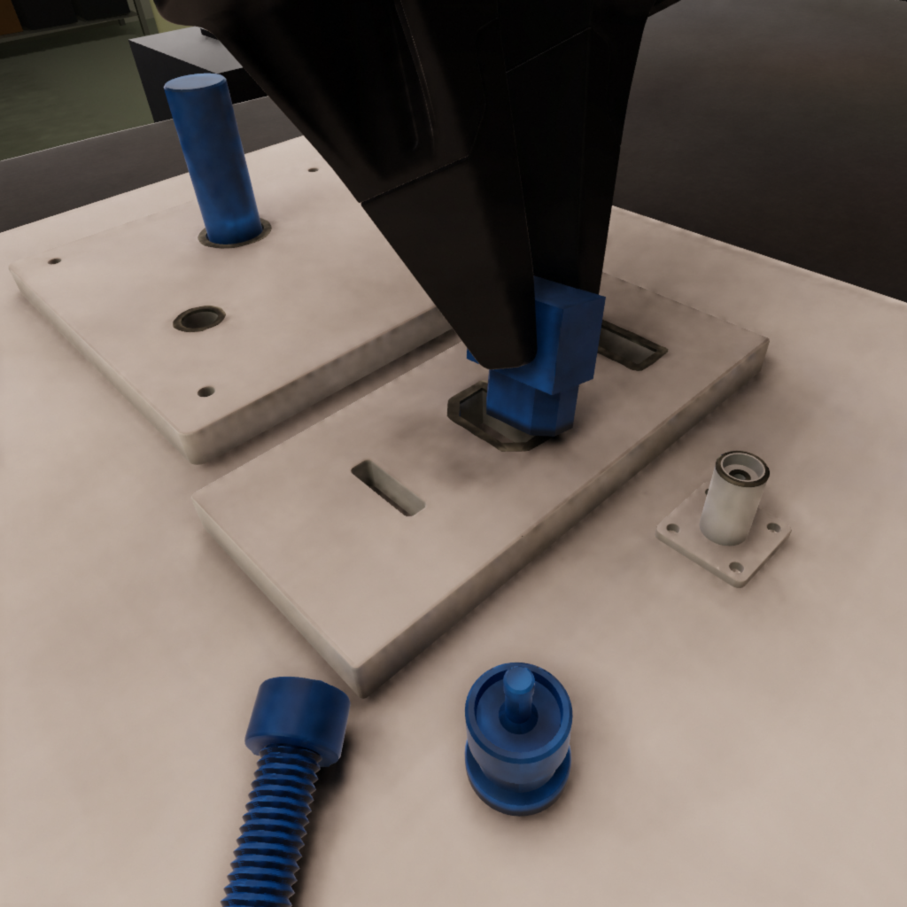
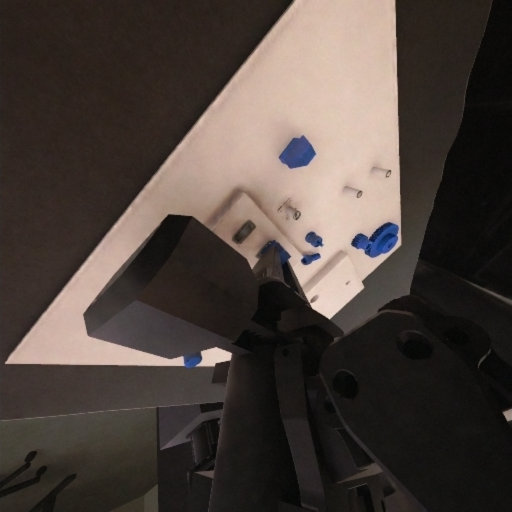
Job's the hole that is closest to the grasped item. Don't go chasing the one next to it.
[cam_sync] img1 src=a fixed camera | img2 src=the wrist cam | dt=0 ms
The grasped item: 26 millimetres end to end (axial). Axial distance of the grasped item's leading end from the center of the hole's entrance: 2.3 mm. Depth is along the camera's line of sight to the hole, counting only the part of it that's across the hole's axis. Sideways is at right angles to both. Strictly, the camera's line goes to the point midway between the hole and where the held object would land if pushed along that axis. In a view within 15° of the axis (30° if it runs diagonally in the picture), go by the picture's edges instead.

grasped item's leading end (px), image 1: (522,417)
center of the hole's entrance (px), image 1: (497,417)
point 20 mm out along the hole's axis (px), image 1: (496,331)
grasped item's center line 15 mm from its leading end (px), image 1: (531,344)
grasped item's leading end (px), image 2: (270,247)
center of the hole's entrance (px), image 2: (266,251)
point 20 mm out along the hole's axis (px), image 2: (276,262)
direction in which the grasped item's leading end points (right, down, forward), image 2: [-0.23, -0.49, 0.84]
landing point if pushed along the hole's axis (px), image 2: (269,246)
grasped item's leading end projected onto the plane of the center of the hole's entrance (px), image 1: (522,427)

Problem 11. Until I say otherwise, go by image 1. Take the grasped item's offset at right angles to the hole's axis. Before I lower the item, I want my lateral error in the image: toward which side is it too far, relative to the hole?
The right.

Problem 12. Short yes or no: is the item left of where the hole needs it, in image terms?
No

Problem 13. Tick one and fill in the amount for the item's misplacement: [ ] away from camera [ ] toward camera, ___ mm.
Toward camera, 3.0 mm

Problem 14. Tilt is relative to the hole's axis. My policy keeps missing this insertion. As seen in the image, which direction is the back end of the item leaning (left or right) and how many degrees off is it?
Right, 5 degrees

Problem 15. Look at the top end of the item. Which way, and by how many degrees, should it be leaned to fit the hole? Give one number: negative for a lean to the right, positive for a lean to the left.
+5°

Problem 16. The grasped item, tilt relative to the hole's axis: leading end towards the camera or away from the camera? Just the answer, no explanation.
towards

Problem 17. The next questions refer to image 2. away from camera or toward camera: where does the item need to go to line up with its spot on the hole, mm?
away from camera, 1.6 mm
